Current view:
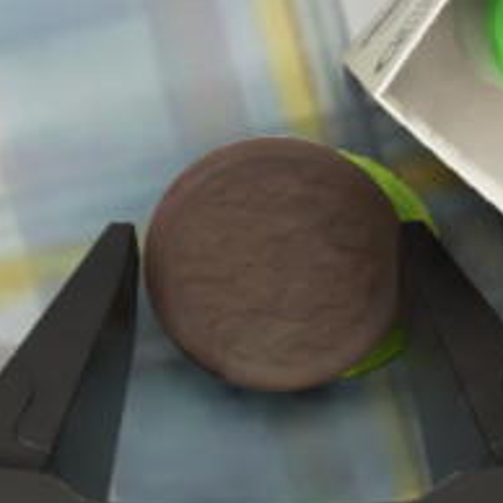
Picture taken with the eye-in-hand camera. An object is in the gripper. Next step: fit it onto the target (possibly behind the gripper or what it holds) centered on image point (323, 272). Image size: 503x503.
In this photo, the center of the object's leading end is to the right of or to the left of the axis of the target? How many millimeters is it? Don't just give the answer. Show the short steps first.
Leading end at [276, 261], target at [323, 272]
Gap along the axis ≈ 5.4 mm
Pushed straight on, it lands at [275, 252]
Its miss has a component of 45.6 px to the left
Scale that way ≈ 5.56 px/mm
Offset = 45.6 / 5.56 = 8.2 mm
Answer: left, 8.2 mm
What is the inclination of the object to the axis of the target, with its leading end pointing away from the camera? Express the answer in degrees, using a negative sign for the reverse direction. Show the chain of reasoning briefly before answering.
If it were straight, the object would be seen about 18° from end-on
It's seen about 10° from end-on
Its tail end leans 18 - 10 = 8° nearer to the camera, so its leading end points further from the camera
Answer: 8
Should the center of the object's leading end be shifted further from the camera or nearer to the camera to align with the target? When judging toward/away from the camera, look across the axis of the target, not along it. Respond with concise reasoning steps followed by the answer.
Leading end at [276, 261], target at [323, 272]
Gap along the axis ≈ 5.4 mm
Pushed straight on, it lands at [275, 252]
Its miss has a component of 25.0 px nearer to the camera
Scale that way ≈ 5.17 px/mm
Offset = 25.0 / 5.17 = 4.8 mm
Answer: further
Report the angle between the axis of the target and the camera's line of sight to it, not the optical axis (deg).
19°
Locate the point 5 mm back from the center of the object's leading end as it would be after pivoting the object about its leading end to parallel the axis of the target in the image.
[276, 270]
